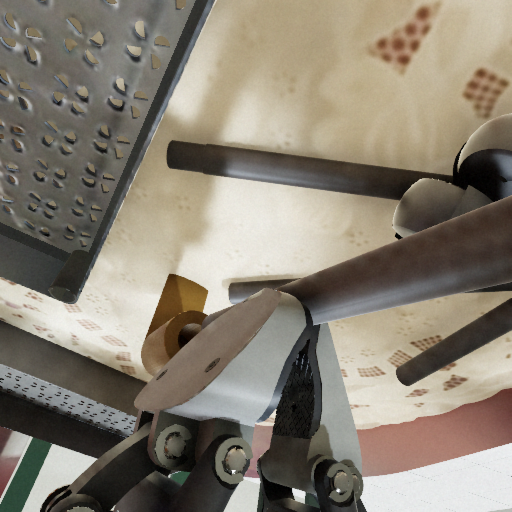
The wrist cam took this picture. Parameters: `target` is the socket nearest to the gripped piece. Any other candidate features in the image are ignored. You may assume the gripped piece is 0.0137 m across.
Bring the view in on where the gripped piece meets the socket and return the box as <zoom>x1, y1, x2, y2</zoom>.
<zoom>170, 290, 270, 390</zoom>
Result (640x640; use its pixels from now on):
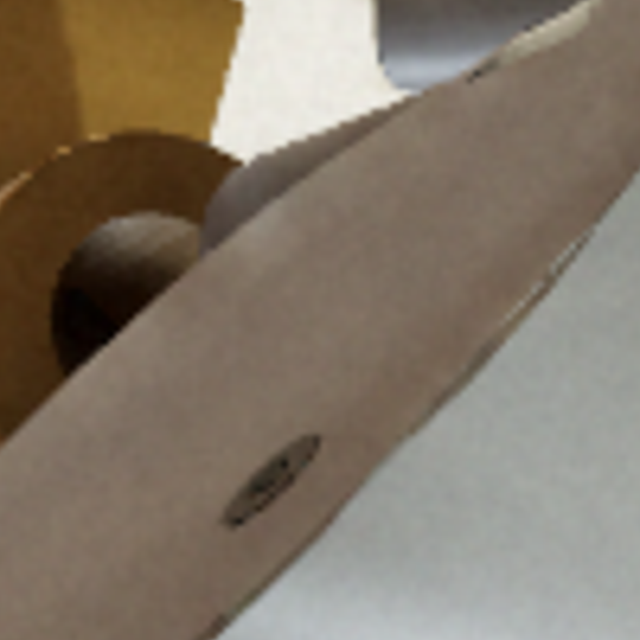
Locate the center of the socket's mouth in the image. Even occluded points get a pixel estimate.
(153, 319)
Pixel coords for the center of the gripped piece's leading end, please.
(294, 252)
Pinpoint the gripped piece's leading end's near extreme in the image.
(205, 296)
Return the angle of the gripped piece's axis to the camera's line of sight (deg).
24
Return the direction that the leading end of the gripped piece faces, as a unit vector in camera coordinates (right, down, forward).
[-0.47, 0.27, 0.84]
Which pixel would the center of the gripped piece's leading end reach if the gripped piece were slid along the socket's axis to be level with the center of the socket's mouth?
(173, 312)
